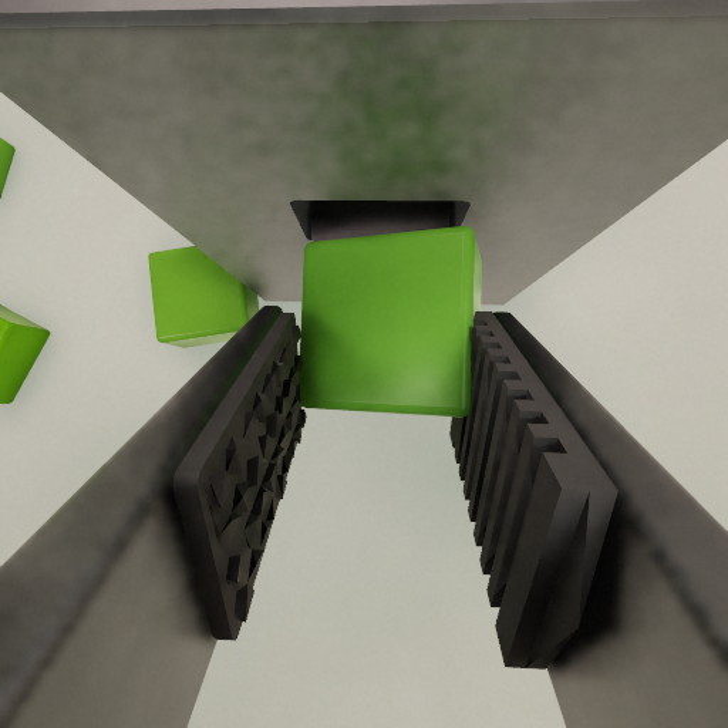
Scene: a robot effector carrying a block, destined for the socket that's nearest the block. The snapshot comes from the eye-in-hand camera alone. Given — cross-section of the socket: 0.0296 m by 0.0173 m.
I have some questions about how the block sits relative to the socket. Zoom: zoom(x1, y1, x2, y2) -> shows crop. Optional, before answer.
zoom(190, 180, 540, 530)
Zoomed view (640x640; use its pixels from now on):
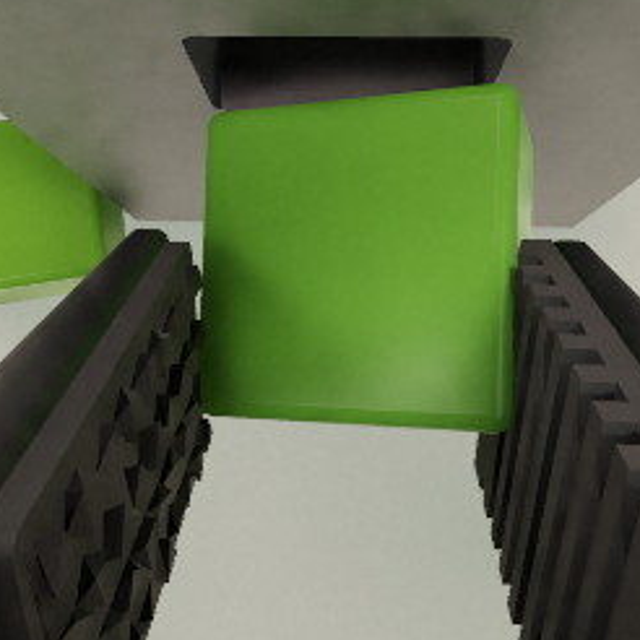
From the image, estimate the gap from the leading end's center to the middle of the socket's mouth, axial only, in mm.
4.9 mm
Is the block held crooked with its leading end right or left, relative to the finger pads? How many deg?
0°
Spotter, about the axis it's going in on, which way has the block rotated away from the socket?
Counterclockwise
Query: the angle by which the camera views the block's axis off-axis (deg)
71°
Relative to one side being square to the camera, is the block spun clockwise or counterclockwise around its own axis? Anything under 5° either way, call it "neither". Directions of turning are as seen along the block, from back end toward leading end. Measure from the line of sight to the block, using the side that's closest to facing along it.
counterclockwise
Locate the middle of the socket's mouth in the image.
x=345, y=78
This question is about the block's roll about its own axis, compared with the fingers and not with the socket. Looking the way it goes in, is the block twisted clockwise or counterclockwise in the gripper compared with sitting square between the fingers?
It's twisted counterclockwise in the gripper.
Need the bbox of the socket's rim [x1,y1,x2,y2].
[178, 35, 515, 113]
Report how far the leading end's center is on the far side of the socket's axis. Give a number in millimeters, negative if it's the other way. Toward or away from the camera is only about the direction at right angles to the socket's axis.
-0.6
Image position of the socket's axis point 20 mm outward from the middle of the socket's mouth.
x=340, y=277
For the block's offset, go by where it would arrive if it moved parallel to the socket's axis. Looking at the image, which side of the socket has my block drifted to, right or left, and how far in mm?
Right, 3.0 mm
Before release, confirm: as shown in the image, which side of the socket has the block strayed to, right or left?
Right
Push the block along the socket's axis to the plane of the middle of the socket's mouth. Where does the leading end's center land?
x=376, y=76
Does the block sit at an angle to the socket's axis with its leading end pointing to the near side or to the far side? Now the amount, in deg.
near side, 1°
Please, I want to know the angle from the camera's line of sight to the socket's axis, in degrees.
66°
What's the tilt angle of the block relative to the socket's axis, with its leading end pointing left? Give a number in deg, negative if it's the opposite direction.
0
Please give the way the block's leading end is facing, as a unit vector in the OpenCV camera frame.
[0.03, -1.00, 0.05]
